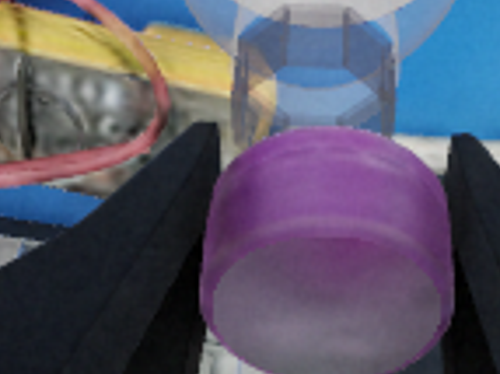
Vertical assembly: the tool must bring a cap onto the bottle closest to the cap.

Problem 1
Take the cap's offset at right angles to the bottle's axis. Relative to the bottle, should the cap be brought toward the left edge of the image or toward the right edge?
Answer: It should be brought toward the left edge.
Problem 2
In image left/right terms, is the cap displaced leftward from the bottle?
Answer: No
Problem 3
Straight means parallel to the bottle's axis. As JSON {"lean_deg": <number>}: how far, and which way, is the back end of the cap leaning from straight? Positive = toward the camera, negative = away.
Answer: {"lean_deg": 5.7}
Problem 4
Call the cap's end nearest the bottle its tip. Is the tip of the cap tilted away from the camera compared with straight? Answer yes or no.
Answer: yes
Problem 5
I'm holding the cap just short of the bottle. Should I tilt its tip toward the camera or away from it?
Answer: Toward the camera.
